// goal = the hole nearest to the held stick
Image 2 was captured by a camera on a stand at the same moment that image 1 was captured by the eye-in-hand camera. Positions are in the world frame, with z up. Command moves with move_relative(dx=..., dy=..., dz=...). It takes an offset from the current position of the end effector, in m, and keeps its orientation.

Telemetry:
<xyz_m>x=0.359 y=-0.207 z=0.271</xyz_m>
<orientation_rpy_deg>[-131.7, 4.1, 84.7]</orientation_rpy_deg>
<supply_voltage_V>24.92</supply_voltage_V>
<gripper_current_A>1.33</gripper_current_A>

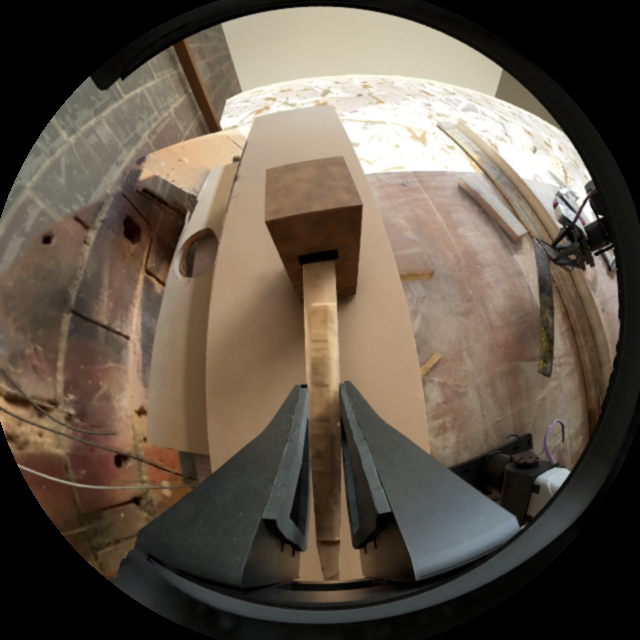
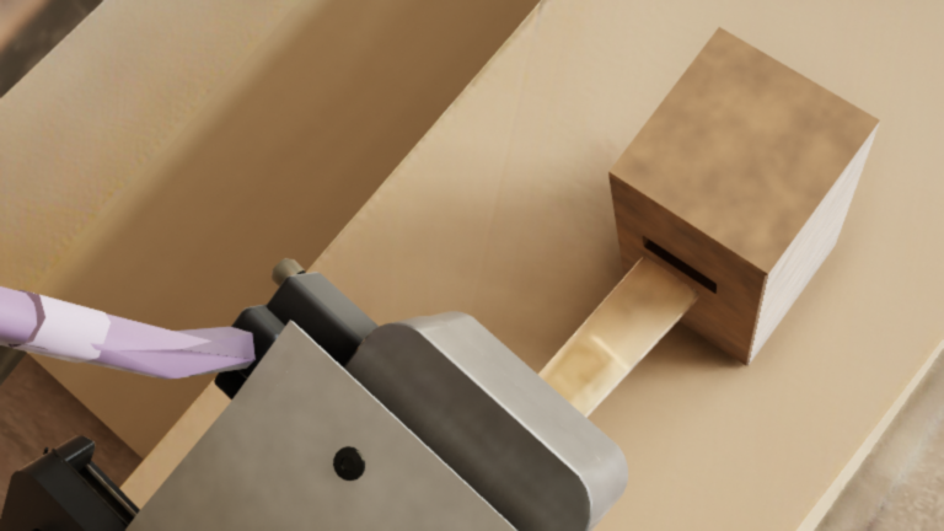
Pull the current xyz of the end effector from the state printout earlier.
x=0.359 y=-0.207 z=0.271
